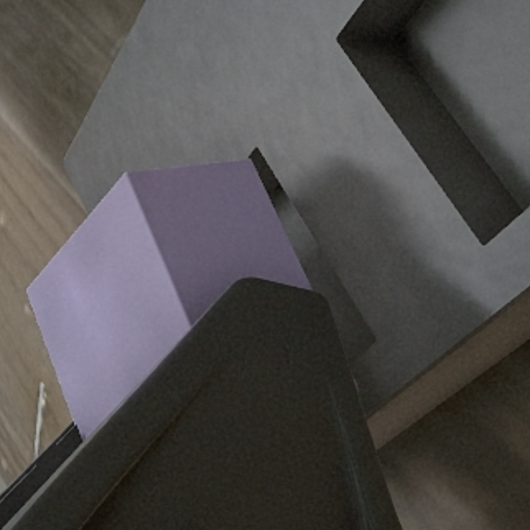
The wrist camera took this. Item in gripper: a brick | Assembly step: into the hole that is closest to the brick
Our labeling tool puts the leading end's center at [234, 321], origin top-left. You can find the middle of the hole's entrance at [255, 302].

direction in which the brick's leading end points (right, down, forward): [0.78, -0.13, 0.61]
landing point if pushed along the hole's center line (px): [289, 307]
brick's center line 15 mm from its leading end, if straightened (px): [141, 344]
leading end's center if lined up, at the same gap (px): [201, 315]

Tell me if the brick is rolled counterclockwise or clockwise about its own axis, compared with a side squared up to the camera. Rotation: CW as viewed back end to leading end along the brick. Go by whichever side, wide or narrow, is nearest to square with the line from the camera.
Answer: counterclockwise

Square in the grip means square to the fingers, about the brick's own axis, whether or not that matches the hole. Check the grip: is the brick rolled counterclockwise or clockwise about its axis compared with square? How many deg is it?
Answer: clockwise, 1 deg

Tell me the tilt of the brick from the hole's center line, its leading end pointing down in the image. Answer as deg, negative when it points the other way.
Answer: 0

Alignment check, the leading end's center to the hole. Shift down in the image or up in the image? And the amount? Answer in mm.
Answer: up, 2 mm

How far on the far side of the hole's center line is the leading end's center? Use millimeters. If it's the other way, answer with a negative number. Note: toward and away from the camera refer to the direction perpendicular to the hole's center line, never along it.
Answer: -7

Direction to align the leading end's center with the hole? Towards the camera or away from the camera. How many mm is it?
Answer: away, 7 mm

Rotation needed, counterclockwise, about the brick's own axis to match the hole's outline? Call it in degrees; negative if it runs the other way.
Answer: 8

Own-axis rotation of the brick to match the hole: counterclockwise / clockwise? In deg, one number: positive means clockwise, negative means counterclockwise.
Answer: -8
